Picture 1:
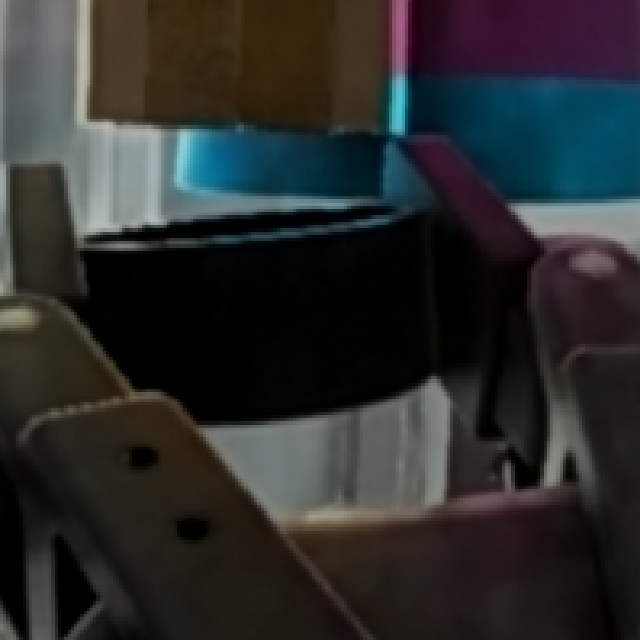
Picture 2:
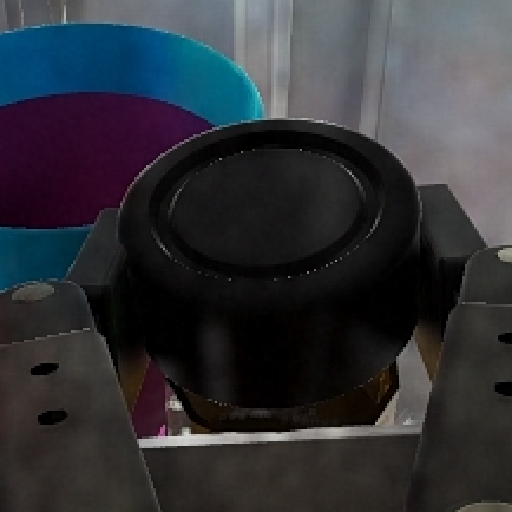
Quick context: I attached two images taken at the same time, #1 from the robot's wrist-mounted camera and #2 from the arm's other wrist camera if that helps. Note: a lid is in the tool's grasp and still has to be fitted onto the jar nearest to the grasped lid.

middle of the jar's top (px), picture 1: [241, 130]
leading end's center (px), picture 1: [242, 224]
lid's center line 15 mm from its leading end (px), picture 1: [253, 351]
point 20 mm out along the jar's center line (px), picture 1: [234, 303]
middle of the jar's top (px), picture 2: [281, 357]
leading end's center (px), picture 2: [277, 298]
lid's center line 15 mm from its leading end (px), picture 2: [268, 225]
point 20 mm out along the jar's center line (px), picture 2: [286, 263]
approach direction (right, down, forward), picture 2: [-0.02, 0.79, 0.61]
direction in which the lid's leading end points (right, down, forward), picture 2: [0.11, 0.77, 0.63]
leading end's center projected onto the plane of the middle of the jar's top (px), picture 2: [275, 348]
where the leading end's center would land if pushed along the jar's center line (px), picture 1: [246, 130]
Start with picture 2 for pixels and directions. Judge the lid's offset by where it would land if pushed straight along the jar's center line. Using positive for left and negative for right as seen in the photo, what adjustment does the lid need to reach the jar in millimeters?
-1 mm
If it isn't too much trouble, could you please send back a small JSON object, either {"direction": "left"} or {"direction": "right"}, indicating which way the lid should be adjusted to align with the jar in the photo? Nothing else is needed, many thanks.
{"direction": "right"}
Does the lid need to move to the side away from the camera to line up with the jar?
No
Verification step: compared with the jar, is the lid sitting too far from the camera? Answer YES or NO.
YES
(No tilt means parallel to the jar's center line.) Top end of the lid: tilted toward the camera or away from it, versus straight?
Toward
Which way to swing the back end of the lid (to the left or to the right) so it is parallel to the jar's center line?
right
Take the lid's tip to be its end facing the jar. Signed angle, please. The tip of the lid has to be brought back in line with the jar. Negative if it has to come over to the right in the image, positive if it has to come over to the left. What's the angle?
7°
